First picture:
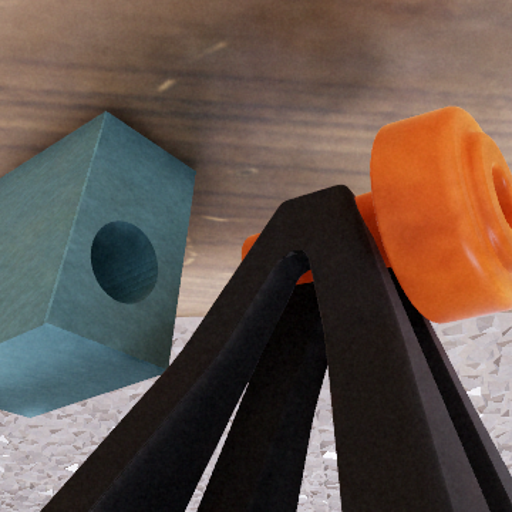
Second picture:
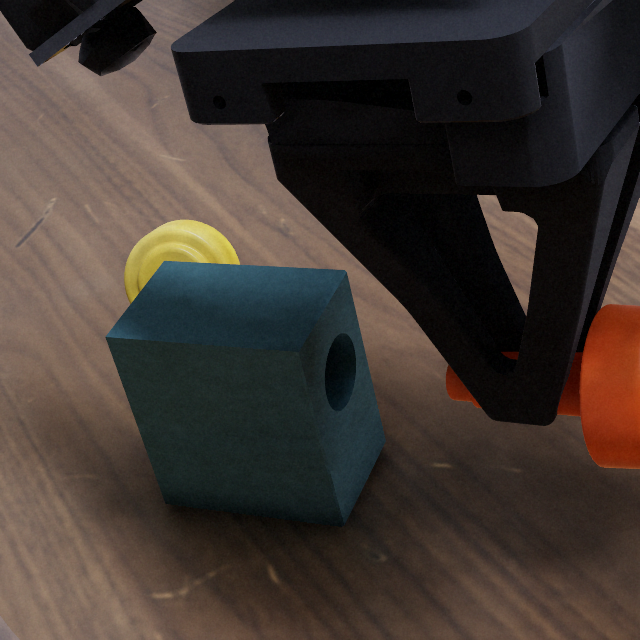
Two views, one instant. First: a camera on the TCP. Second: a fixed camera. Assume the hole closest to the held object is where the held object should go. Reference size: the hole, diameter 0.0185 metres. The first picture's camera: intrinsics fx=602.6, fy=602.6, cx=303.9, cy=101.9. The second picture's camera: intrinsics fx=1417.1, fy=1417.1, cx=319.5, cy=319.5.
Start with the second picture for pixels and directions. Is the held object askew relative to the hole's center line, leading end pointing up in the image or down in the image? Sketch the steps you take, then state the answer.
Leading end at (454, 378)
30 mm back along its center line: (585, 384)
If it were straight, that would be at (589, 389)
The difference has a component of 4.5 px up in the image
At about 4.76 px/mm, that's 4.5 / 4.76 = 0.9 mm
Its tail end leans asin(0.9 / 30) = 2° that way, so its leading end points down in the image
Answer: Down

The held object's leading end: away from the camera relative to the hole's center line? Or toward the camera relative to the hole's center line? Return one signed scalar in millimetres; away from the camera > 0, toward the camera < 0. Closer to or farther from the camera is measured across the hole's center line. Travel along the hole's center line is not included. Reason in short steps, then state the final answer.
The second picture: leading end at (454, 378), hole at (340, 372)
The first picture: leading end at (255, 260), hole at (126, 261)
Let g be the gap along the axis, d the offset away from the second picture's camera, and s the offset downward in the second picture
s ≈ -0.7 mm
In the second picture it looks 24.9 mm out along the axis: 0.92 g + 0.39 d = 24.9
In the first picture it looks 10.4 mm across the axis (down is positive): -0.99 d - 0.12 s = 10.4
Solving: g = 31.5 mm, d = -10.4 mm
Answer: -10.4

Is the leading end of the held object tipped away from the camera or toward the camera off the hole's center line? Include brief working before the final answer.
If it were straight, the held object would be seen about 72° from end-on
It's seen about 65° from end-on
Its tail end leans 72 - 65 = 7° toward the camera, so its leading end points away from the camera
Answer: Away
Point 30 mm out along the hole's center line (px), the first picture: (227, 214)
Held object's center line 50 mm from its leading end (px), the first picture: (505, 197)
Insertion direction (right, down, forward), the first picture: [-0.80, 0.42, 0.43]
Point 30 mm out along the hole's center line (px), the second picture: (462, 382)
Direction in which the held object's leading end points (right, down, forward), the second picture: [-0.87, -0.02, 0.50]
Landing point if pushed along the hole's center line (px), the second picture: (323, 367)
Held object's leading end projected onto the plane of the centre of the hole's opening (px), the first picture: (145, 304)
